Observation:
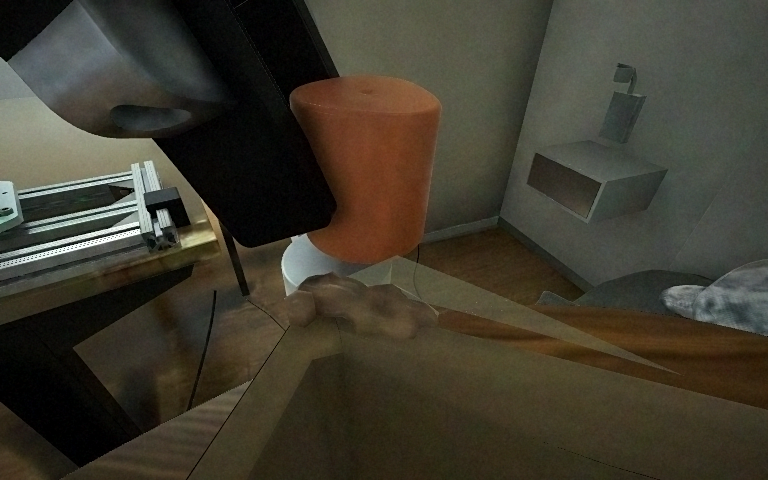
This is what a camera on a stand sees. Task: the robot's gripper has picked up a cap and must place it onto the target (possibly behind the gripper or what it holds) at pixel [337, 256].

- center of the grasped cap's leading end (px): x=365, y=225
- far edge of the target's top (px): x=339, y=225
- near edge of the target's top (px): x=336, y=297
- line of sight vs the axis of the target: 50 degrees
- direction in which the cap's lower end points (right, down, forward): [-0.06, 0.79, 0.62]
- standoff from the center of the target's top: 8.4 mm
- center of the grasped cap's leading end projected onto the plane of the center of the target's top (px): x=364, y=252
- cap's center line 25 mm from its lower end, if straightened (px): x=367, y=117
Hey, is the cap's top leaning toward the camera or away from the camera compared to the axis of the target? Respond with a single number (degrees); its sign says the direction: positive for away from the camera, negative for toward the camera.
-1
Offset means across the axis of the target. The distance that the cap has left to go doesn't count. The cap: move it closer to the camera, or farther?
Closer
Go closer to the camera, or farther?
Closer.
